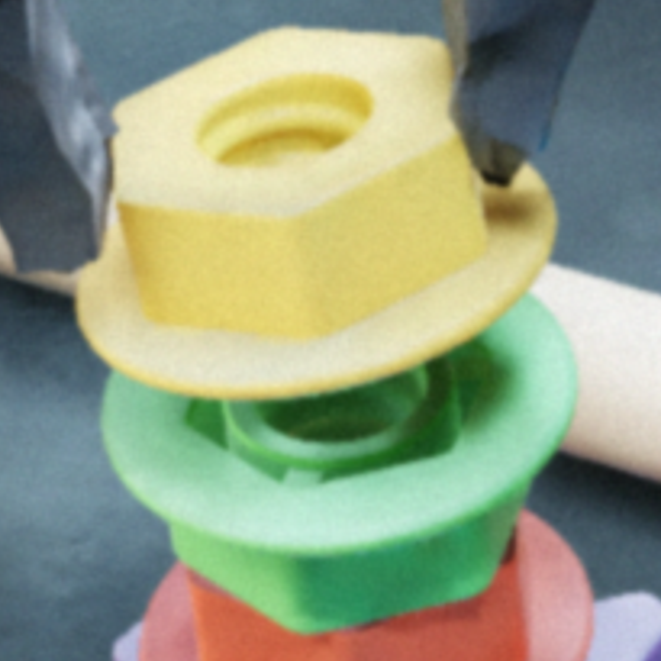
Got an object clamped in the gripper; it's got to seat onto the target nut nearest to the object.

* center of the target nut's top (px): (338, 383)
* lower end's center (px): (318, 268)
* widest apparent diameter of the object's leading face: 487 px
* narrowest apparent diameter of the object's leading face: 244 px
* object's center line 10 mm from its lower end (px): (289, 147)
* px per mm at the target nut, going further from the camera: 8.6
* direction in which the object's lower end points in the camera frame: [0.18, 0.83, 0.52]
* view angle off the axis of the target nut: 51.4°
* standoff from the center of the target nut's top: 10.8 mm
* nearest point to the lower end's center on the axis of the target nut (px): (322, 265)
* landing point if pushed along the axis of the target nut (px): (333, 386)
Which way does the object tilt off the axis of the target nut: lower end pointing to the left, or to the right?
right
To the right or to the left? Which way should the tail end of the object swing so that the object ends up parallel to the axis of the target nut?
right
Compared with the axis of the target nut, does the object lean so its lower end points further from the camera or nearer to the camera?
nearer
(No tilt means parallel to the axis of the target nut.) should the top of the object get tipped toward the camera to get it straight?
yes
